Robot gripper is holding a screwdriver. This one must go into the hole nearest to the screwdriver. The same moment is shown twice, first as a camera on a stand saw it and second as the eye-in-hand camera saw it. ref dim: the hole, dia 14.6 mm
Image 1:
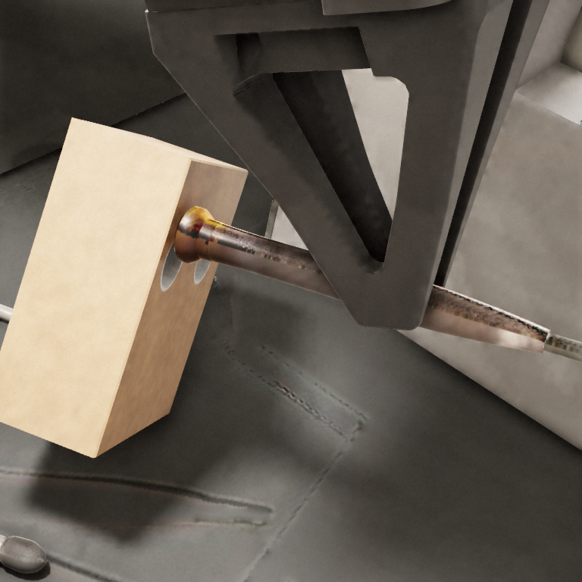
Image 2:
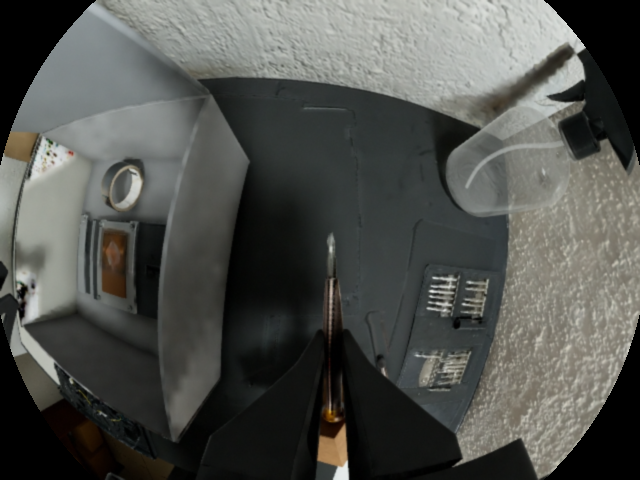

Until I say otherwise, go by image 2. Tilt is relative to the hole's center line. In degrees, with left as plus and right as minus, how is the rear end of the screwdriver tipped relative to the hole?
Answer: -8°
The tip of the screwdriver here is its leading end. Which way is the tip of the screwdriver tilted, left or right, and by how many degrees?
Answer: Left, 8 degrees
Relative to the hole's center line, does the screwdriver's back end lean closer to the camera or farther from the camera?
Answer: Closer
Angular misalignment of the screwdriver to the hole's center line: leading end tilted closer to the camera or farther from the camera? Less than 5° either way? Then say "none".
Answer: Farther
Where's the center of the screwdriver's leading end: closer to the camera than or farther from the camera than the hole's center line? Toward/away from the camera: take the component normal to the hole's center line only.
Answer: Closer
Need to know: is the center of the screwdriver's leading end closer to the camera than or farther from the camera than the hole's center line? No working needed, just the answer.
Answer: Closer
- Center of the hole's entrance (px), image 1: (174, 260)
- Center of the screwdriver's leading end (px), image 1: (185, 232)
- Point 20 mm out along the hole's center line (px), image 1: (250, 287)
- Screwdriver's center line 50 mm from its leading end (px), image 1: (378, 291)
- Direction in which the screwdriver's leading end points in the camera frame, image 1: [-0.89, -0.28, 0.36]
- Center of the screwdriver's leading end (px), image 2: (333, 415)
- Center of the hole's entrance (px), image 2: (333, 408)
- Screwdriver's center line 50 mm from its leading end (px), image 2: (333, 351)
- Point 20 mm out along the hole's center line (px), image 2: (327, 384)
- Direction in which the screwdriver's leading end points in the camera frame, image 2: [0.03, 0.99, 0.11]
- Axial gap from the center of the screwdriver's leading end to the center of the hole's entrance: 1.5 mm
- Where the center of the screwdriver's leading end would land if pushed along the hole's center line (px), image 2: (334, 417)
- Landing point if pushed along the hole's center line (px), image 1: (179, 230)
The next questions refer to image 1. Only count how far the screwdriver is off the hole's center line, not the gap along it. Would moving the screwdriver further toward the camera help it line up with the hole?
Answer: No
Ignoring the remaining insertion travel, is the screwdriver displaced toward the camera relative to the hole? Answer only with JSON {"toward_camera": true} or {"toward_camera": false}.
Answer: {"toward_camera": true}
